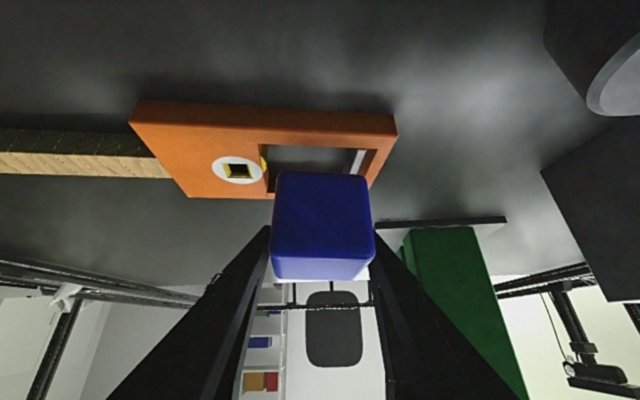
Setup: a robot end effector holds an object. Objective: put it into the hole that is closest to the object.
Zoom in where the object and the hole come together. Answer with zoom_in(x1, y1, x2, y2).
zoom_in(190, 60, 410, 280)
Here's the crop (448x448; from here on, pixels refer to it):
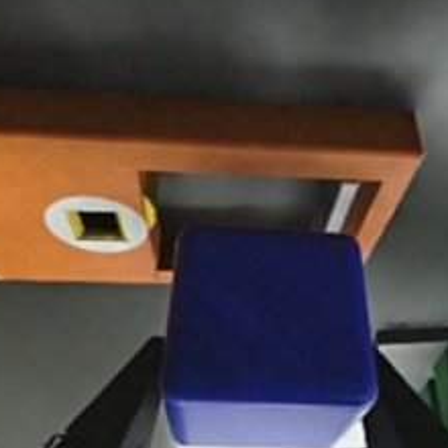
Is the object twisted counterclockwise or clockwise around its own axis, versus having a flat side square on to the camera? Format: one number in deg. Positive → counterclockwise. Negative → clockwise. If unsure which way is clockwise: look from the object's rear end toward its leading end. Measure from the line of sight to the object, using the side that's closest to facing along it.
-6
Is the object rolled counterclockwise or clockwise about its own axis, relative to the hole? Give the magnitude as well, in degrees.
0°
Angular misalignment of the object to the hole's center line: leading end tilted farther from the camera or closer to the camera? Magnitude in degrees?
4° farther
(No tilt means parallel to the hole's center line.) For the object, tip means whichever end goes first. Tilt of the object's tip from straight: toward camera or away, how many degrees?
Away, 4°
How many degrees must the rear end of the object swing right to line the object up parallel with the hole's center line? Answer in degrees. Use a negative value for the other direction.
1
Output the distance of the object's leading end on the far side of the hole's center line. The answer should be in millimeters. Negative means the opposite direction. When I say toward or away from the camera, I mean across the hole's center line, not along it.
0.0
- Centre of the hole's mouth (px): (253, 231)
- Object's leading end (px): (263, 269)
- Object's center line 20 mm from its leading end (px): (263, 341)
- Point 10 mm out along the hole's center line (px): (254, 265)
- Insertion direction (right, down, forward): [-0.02, -0.89, 0.46]
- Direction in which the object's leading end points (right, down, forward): [0.00, -0.85, 0.52]
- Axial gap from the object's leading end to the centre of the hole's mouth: 11.4 mm
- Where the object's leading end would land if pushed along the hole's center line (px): (262, 231)
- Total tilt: 4°
